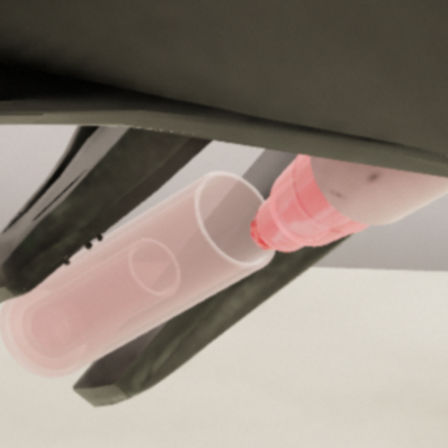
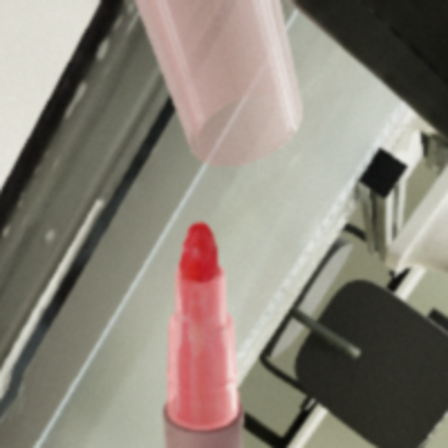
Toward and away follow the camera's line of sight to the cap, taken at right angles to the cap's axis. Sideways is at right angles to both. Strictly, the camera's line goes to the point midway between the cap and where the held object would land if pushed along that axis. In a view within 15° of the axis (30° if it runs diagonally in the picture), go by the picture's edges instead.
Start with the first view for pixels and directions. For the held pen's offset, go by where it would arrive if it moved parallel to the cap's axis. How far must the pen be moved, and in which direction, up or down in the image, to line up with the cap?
3 mm up
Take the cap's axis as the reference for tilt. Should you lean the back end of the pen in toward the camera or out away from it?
away
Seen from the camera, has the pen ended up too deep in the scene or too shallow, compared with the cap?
Too shallow
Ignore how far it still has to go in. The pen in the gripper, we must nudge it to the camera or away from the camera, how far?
Away from the camera, 8 mm.
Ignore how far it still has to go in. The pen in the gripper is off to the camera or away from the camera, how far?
To the camera, 8 mm.
